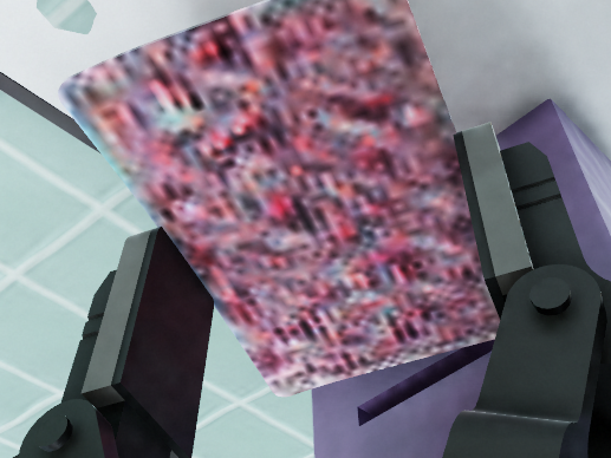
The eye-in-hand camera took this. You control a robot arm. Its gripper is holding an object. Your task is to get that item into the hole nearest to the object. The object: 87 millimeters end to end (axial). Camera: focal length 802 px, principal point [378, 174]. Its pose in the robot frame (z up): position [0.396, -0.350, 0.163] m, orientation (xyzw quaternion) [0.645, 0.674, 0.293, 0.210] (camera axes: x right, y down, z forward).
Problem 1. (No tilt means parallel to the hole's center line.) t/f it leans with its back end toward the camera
true
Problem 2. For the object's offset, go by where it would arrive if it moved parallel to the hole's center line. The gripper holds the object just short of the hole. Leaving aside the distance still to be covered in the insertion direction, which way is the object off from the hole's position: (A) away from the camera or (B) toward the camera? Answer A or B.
A
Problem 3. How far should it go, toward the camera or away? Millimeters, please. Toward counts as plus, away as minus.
+3.3 mm
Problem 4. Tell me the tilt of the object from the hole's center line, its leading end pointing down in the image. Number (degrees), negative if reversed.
20.6
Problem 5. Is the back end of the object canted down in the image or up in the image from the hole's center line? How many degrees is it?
Up, 20.6°
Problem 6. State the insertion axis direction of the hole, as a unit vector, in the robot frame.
[0.69, 0.72, 0.00]
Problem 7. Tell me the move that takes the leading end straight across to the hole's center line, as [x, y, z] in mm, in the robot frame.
[-5.7, 5.4, -2.2]
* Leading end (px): [400, 363]
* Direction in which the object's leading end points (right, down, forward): [0.34, 0.74, 0.58]
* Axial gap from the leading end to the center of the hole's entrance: 1.13 cm
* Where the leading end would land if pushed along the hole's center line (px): [432, 382]
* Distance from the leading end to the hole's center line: 0.82 cm
